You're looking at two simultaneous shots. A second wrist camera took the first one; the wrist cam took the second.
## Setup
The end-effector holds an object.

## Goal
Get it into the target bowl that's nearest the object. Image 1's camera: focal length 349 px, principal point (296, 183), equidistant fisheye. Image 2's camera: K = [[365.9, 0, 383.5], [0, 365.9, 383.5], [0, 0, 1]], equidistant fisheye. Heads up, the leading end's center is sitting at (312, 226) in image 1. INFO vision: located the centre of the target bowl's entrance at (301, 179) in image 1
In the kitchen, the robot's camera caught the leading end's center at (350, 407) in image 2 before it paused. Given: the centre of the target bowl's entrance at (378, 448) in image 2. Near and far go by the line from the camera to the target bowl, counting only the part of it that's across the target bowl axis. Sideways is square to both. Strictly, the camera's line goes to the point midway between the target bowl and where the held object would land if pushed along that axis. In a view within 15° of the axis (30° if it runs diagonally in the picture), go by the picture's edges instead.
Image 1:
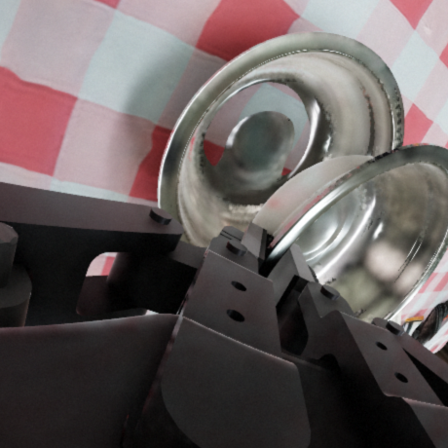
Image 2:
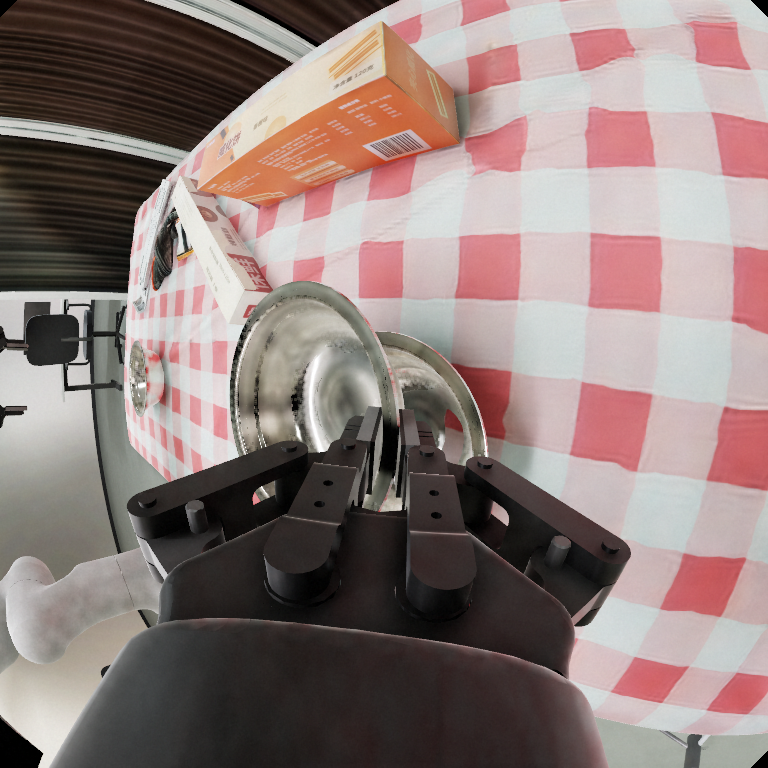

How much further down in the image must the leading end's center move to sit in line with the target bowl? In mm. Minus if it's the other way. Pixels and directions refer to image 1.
-13.2
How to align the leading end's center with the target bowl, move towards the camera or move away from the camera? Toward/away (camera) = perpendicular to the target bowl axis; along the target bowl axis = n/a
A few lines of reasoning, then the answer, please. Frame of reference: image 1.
Image 1: leading end at (312, 226), target bowl at (301, 179)
Image 2: leading end at (350, 407), target bowl at (378, 448)
Let g be the gap along the axis, d the offset away from image 1's camera, and s the offset downward in image 1
s ≈ 13.2 mm
In image 1 it looks 20.0 mm out along the axis: 0.72 g + 0.7 d - 0.04 s = 20.0
In image 2 it looks -27.6 mm across the axis (down is positive): -0.74 d - 0.67 s = -27.6
Solving: g = 3.9 mm, d = 25.3 mm
Answer: Towards
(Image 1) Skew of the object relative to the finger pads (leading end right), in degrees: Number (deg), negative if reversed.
-36
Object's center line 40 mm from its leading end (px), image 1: (362, 278)
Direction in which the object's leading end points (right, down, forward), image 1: [-0.53, -0.50, 0.69]
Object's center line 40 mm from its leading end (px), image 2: (296, 415)
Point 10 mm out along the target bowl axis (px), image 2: (367, 452)
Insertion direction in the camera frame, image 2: [0.61, -0.07, 0.79]
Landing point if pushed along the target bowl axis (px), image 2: (355, 406)
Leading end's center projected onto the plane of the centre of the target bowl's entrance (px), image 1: (307, 222)
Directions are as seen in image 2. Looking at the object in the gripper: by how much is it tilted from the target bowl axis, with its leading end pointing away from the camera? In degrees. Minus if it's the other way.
-1
